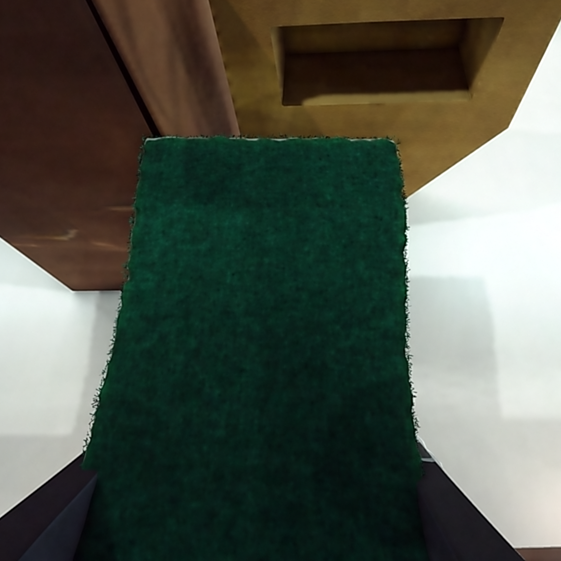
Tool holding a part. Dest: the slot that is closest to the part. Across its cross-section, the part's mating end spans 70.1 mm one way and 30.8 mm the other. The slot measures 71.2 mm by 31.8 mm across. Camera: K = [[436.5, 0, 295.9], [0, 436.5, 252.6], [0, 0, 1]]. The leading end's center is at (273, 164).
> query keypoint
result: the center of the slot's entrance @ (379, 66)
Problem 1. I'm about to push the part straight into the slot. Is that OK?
Not yet. Tilt the part's tail end 5° towards the camera, pivoting on its leading end. Roll it 3° counterclockwise, as seen from its tail end. Shift the part 34 mm right. Then guide it straight in.
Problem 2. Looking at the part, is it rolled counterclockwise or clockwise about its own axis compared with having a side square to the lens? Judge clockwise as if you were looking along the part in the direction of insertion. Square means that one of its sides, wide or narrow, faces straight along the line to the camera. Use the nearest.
Counterclockwise
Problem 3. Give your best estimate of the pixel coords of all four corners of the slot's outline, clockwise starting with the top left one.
(269, 26), (504, 16), (473, 100), (279, 106)
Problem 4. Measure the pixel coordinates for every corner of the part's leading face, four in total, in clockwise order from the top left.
(142, 129), (399, 131), (381, 193), (173, 190)
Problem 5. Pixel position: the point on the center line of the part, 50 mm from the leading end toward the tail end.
(264, 329)
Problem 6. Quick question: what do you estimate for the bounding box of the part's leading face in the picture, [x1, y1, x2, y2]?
[142, 129, 399, 193]
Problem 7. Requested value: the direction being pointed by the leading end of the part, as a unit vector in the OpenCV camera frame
[0.02, -0.91, 0.41]
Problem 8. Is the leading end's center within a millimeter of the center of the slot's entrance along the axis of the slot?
No
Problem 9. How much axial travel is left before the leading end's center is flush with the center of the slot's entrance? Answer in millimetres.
41 mm
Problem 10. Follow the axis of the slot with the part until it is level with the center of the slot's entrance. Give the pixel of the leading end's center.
(279, 72)
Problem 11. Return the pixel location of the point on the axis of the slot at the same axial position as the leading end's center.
(389, 159)
